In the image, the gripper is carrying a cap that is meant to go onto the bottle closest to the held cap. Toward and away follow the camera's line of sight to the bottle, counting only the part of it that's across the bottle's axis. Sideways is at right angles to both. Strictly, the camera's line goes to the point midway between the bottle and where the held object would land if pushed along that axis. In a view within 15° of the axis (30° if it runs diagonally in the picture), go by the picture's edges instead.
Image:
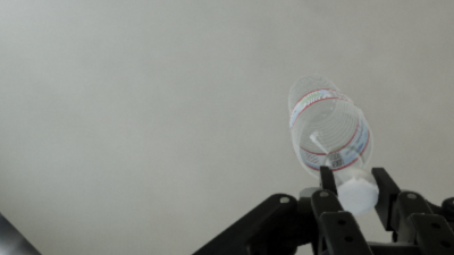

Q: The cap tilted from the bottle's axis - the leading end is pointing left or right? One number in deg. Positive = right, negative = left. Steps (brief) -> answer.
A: Leading end at [352, 186]
10 mm back along its center line: [355, 196]
If it were straight, that would be at [356, 195]
The difference has a component of 1.4 px left
At about 1.74 px/mm, that's 1.4 / 1.74 = 0.8 mm
Its back end leans asin(0.8 / 10) = 5° that way, so its leading end points right
Answer: 5
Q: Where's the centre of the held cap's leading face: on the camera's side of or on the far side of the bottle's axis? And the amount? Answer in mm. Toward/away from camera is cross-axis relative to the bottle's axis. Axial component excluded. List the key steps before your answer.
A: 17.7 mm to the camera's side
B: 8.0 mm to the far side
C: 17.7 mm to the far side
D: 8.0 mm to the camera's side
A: Leading end at [352, 186], bottle at [347, 173]
Gap along the axis ≈ 2.9 mm
Pushed straight on, it lands at [351, 183]
Its miss has a component of 10.9 px away from the camera
Scale that way ≈ 1.37 px/mm
Offset = 10.9 / 1.37 = 8.0 mm
Answer: B
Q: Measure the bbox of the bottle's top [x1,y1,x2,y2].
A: [329, 156, 365, 188]
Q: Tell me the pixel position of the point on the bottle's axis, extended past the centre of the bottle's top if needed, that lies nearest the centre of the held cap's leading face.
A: [348, 175]
